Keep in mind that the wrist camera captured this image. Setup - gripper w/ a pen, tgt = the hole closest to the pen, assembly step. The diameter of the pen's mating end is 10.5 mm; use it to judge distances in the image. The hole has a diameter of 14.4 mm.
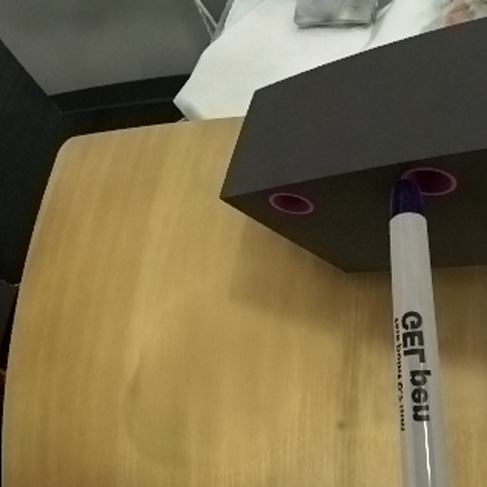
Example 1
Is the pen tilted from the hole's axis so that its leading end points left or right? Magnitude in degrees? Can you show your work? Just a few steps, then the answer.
Leading end at (405, 183)
50 mm back along its center line: (415, 343)
If it were straight, that would be at (385, 351)
The difference has a component of 28.8 px right
At about 3.93 px/mm, that's 28.8 / 3.93 = 7.3 mm
Its back end leans asin(7.3 / 50) = 8° that way, so its leading end points left
=> Left, 8 deg
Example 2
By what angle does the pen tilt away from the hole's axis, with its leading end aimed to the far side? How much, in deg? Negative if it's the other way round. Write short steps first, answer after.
If it were straight, the pen would be seen about 62° from end-on
It's seen about 51° from end-on
Its back end leans 62 - 51 = 11° to the near side, so its leading end points to the far side
=> 11
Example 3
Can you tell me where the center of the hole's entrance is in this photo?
(428, 182)
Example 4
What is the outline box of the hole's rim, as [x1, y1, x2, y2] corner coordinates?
[405, 170, 452, 193]
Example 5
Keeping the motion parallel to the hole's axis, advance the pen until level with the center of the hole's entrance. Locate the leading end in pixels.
(406, 178)
